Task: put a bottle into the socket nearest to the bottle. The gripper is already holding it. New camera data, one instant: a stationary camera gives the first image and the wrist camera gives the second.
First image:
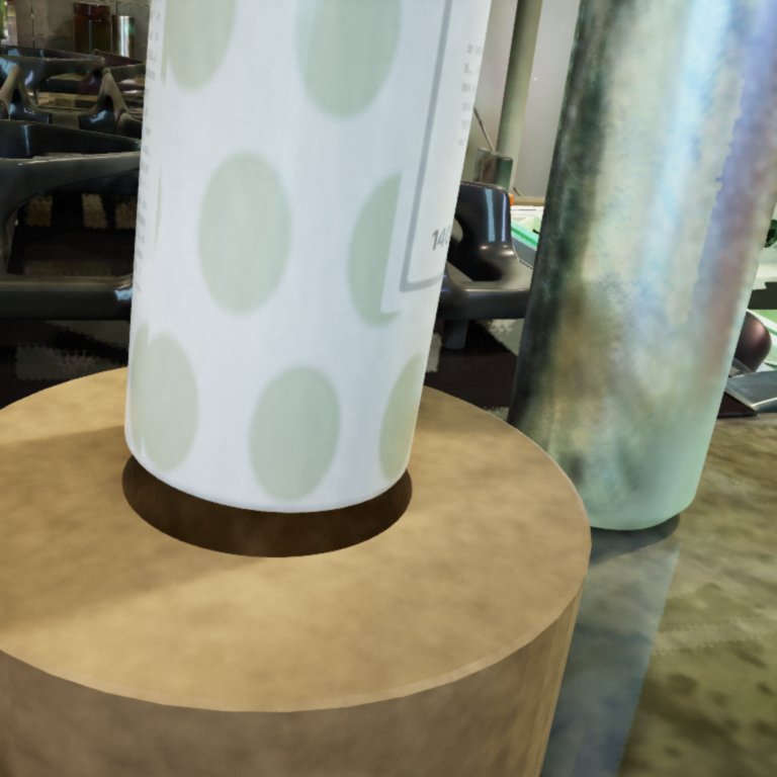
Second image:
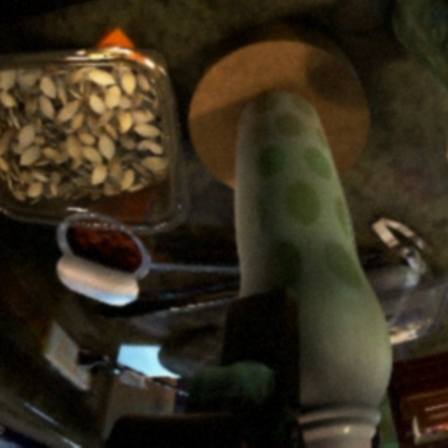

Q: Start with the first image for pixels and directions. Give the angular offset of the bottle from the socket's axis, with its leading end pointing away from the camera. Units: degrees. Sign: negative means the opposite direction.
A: -2
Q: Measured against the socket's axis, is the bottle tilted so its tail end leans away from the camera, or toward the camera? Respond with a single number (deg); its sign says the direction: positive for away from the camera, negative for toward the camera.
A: 2
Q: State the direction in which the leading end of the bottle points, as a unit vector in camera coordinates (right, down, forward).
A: [-0.16, 0.92, 0.36]
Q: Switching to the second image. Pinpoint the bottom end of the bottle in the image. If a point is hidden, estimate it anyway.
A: (279, 128)
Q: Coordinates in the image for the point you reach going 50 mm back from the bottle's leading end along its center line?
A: (285, 172)
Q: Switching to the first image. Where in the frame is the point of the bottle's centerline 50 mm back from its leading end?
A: (301, 182)
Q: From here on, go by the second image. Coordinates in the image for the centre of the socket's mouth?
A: (279, 129)
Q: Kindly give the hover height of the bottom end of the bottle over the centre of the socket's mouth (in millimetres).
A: 4 mm
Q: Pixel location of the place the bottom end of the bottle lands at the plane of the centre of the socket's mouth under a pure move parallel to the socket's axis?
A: (279, 124)
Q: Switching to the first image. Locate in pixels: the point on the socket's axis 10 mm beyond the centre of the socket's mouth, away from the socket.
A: (273, 427)
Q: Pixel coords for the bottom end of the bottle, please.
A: (269, 447)
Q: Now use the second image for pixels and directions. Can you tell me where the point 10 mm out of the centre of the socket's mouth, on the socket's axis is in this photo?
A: (279, 137)
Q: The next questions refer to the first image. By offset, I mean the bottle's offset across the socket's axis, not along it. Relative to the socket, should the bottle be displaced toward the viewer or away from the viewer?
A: Toward the viewer
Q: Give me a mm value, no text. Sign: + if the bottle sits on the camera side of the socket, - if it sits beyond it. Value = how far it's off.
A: -3
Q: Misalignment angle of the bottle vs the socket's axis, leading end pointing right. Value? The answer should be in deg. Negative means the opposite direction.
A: -3
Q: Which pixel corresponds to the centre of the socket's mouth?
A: (270, 474)
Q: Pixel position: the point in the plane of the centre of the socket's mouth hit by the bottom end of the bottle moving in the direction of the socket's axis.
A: (268, 466)
